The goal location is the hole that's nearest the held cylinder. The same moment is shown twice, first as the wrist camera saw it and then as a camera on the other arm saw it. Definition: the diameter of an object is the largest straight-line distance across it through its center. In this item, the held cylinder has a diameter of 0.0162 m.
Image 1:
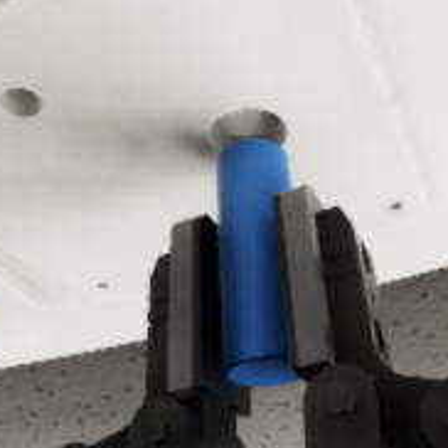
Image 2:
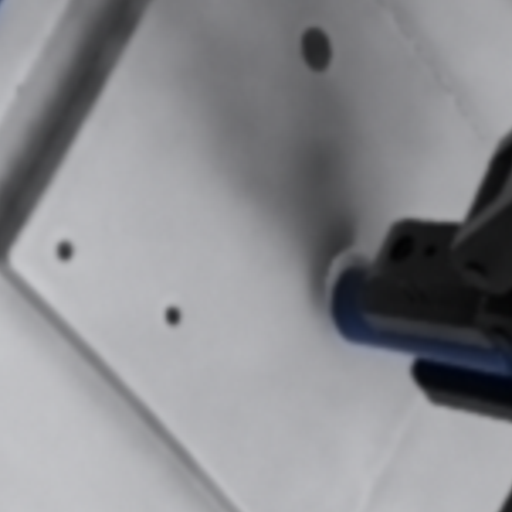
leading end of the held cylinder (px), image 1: (251, 160)
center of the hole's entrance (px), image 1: (247, 135)
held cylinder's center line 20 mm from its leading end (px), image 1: (258, 238)
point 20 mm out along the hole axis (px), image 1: (254, 211)
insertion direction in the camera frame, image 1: [-0.06, -0.82, 0.57]
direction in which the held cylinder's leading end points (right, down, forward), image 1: [-0.05, -0.82, 0.57]
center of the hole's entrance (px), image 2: (353, 290)
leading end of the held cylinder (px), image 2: (356, 304)
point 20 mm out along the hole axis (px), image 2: (417, 300)
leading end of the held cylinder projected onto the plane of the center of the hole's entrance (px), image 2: (343, 302)
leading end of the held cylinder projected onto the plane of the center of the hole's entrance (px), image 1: (250, 146)

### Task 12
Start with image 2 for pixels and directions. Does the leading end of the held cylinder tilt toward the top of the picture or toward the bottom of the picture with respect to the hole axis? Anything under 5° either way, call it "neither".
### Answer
neither

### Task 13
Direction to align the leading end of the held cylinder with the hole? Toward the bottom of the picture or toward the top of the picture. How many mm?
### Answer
2.7 mm up

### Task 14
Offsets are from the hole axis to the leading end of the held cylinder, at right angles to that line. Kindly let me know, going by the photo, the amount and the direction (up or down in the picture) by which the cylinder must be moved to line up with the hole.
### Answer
Up, 2.7 mm

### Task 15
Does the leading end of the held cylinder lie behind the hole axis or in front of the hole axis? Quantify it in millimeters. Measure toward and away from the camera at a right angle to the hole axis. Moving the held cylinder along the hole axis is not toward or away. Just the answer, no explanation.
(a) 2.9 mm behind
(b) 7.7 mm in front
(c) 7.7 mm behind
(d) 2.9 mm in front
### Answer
d

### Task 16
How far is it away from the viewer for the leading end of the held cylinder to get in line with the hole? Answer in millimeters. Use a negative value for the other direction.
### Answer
+2.9
